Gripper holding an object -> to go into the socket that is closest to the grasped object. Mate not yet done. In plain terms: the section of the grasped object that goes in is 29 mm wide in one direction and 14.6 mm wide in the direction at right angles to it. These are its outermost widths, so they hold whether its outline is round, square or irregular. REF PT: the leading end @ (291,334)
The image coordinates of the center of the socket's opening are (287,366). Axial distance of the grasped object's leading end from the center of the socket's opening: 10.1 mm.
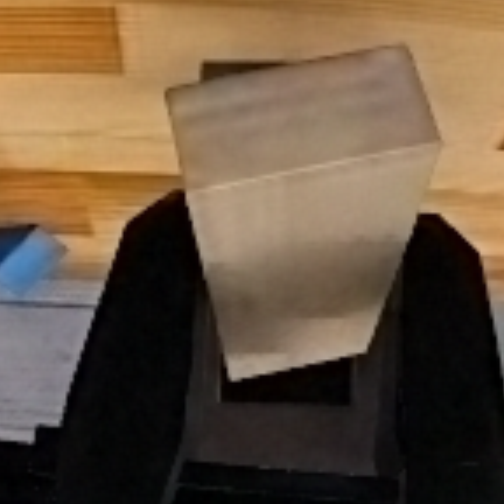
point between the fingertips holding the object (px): (304,229)
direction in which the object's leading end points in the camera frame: [0.09, 0.27, 0.96]
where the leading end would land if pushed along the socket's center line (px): (290,346)
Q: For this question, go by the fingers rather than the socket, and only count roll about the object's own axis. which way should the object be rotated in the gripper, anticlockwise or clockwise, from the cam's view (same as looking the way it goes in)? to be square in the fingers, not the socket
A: clockwise
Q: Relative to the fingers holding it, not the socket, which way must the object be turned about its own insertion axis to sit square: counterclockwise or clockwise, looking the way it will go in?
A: Clockwise
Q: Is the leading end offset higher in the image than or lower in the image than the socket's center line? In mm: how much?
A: higher, 4.6 mm
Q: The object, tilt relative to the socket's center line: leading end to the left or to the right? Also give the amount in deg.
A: 0 deg
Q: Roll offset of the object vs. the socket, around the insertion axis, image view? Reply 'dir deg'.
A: ccw 14
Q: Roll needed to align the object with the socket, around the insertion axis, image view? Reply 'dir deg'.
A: cw 14
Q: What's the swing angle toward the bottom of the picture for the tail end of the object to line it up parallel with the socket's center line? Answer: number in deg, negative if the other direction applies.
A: 0
